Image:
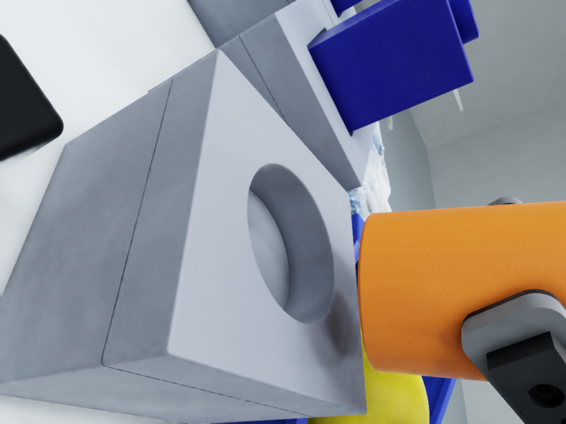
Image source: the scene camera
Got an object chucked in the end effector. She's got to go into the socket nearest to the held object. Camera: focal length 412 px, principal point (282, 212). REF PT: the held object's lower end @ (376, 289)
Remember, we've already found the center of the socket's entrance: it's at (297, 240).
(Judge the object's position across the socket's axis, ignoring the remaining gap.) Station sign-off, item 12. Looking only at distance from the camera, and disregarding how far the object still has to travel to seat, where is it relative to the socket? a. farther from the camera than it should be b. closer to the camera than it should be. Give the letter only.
a

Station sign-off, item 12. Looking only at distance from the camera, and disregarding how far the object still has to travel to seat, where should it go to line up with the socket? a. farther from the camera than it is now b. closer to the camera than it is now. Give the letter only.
b

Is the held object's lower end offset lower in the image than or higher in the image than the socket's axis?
lower

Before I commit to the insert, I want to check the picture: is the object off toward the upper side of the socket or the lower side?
It's off toward the lower side in the picture.

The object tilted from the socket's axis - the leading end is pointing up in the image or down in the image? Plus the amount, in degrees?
13 degrees up

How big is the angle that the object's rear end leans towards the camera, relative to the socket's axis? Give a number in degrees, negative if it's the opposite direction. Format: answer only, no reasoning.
-6

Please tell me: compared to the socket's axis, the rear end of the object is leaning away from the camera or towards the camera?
away

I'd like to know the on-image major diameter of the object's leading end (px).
158

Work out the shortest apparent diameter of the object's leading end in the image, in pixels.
32

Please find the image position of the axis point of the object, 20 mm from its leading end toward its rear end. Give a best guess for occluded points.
(443, 290)

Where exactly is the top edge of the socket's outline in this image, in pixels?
(278, 163)

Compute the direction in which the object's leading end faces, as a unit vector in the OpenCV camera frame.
[-0.91, 0.07, 0.40]
